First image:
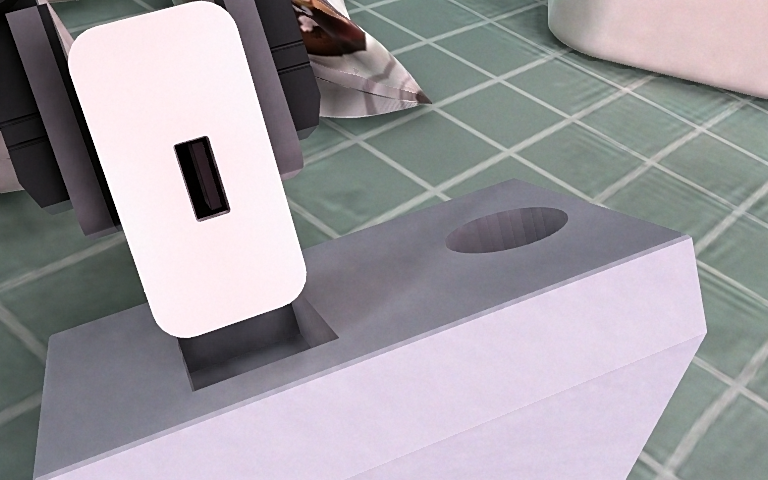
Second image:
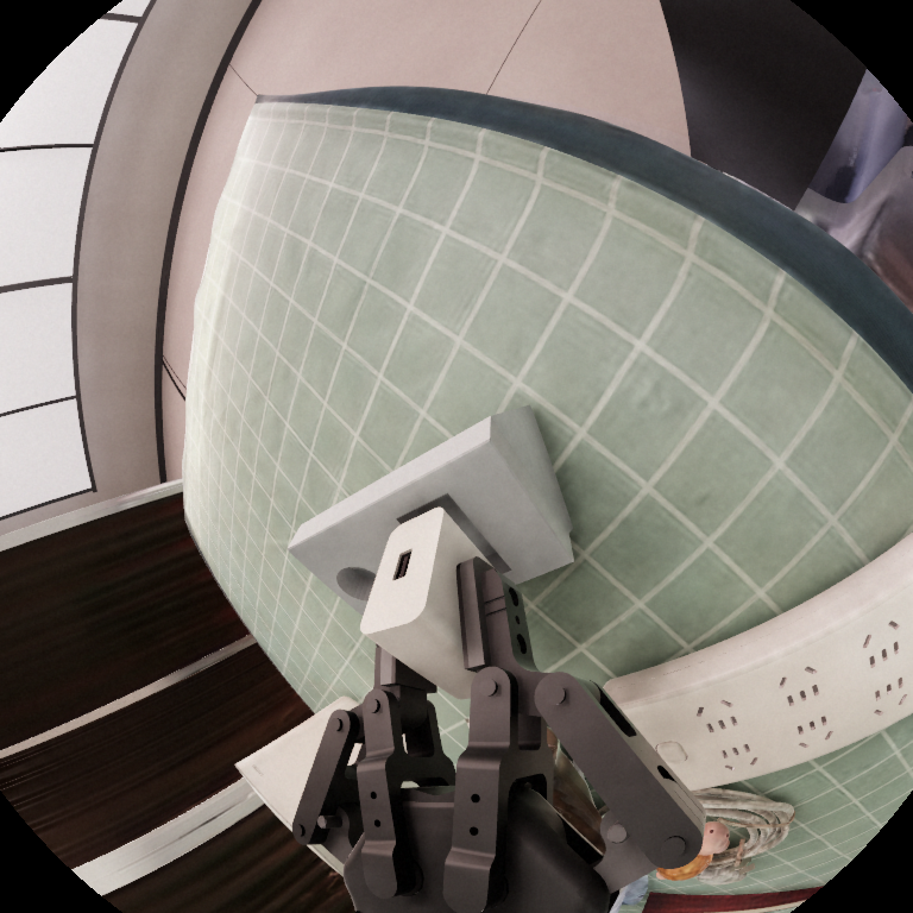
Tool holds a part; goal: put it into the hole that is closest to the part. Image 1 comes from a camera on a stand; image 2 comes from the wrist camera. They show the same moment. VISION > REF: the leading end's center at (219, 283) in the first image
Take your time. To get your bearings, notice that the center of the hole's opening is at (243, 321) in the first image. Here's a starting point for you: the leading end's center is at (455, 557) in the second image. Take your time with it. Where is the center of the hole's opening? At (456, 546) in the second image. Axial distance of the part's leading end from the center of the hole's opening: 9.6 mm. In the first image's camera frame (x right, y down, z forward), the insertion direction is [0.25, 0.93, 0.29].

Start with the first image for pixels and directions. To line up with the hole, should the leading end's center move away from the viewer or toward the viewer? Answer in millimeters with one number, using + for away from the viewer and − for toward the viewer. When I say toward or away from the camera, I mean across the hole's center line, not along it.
3

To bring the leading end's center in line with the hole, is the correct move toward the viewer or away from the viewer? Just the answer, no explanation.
Away

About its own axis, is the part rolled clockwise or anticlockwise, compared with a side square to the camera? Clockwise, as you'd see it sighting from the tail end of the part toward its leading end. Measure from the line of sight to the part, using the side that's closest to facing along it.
Anticlockwise

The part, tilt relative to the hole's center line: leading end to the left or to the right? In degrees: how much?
0°

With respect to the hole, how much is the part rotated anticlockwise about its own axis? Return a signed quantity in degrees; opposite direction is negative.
0

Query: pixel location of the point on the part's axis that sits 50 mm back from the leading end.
(135, 17)

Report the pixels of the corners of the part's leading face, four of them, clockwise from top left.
(152, 270), (252, 238), (304, 299), (174, 343)

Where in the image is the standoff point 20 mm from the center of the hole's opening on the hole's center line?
(212, 225)

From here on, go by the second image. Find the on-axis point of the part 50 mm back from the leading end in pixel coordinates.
(439, 667)

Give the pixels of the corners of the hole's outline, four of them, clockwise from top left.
(395, 518), (447, 492), (512, 570), (463, 588)

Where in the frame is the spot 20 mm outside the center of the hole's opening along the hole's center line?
(451, 581)

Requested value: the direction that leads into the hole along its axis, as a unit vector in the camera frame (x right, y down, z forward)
[0.09, -0.51, 0.85]

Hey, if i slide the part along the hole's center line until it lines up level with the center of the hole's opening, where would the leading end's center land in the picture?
(457, 540)

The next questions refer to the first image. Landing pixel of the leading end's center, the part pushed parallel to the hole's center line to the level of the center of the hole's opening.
(234, 329)

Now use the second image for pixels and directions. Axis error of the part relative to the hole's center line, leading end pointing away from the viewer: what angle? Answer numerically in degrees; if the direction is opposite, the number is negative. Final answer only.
0

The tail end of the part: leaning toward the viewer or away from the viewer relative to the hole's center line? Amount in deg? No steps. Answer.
0°
